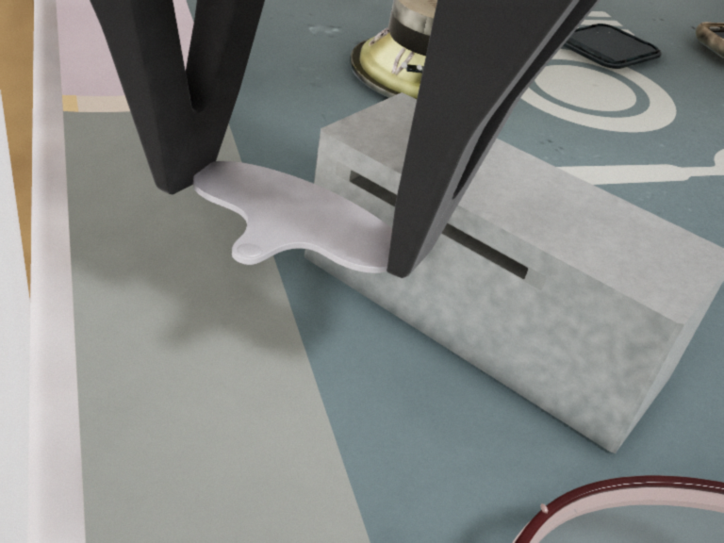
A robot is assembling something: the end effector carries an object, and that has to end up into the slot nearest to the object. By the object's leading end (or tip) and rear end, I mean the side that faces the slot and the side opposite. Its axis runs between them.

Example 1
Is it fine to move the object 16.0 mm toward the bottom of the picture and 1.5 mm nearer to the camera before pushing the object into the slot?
Not yet. Swing the object's rear end 7° toward the top of the picture and 5° further from the camera, pivoting on its leading end. Then make that move, and slide it straight in.
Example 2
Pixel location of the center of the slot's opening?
(433, 221)
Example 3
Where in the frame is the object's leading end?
(326, 191)
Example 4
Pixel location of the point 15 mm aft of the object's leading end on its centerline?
(281, 226)
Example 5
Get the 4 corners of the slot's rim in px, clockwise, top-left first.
(350, 169), (528, 268), (524, 280), (349, 181)
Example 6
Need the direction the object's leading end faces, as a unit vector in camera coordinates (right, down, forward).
[0.50, -0.48, 0.72]
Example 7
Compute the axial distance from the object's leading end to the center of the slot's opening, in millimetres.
20.3
